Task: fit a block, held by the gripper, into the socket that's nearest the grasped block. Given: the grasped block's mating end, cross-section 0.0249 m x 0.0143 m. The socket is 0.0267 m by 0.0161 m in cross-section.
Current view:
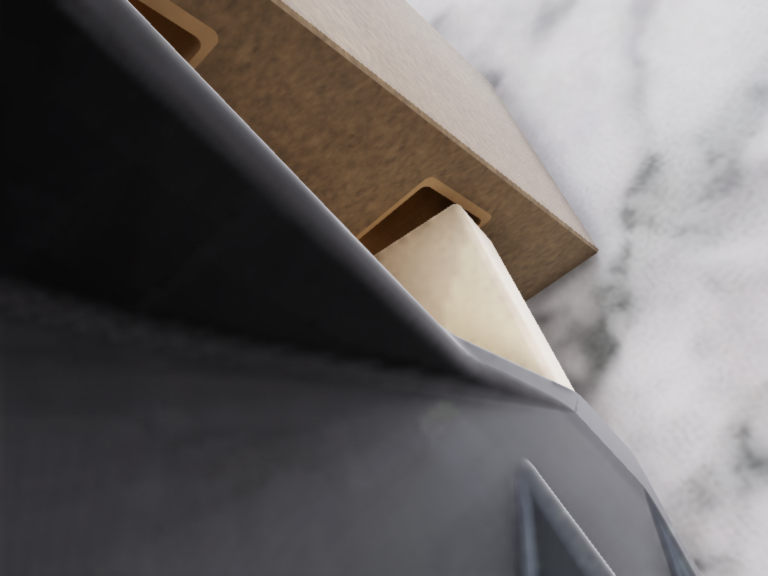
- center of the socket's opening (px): (389, 257)
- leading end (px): (404, 264)
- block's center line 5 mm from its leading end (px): (416, 291)
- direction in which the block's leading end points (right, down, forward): [-0.34, -0.79, 0.52]
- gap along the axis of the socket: 2 mm
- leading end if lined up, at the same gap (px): (394, 268)
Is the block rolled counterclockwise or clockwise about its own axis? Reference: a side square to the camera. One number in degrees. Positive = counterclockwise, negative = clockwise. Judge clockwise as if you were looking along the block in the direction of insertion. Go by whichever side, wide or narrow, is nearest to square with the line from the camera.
+14
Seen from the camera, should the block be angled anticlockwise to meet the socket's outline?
Yes
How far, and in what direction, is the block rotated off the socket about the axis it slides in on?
10 degrees clockwise
